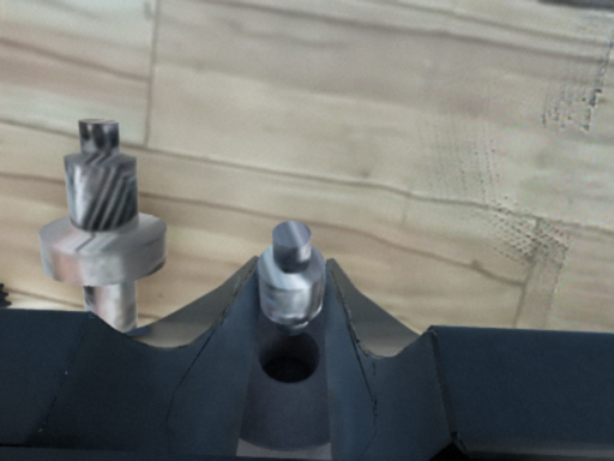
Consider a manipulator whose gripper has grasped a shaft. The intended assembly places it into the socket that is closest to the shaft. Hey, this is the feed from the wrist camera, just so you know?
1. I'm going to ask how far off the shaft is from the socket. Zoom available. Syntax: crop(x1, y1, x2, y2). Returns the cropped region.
crop(190, 180, 460, 450)
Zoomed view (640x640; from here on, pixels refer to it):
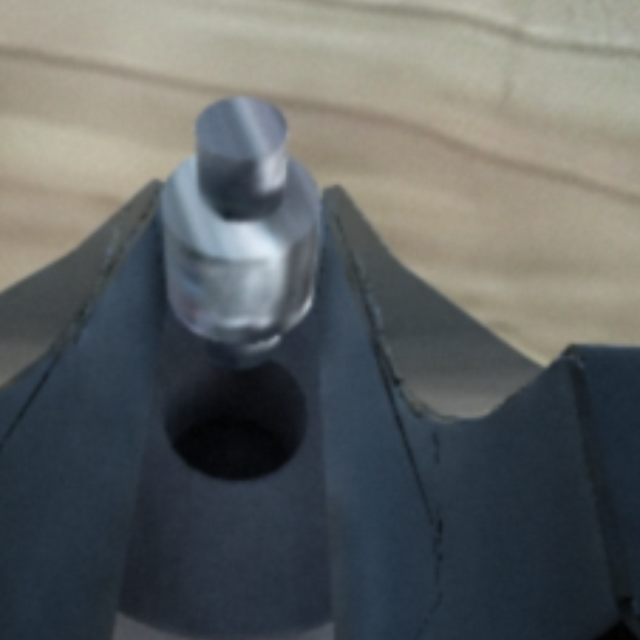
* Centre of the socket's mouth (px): [235, 411]
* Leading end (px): [240, 334]
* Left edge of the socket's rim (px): [162, 404]
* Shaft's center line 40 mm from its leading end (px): [241, 144]
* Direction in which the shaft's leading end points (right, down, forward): [-0.03, 0.76, 0.65]
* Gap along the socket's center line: 14.9 mm
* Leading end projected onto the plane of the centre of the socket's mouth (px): [235, 386]

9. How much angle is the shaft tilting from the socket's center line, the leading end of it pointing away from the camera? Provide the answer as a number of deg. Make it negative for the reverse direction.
-2

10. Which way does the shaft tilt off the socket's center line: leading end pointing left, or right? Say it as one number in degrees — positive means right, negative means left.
4

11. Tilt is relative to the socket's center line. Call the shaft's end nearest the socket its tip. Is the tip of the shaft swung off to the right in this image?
Yes.

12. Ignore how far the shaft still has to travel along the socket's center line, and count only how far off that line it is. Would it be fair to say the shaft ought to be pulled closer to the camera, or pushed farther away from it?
pulled
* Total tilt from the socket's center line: 4°
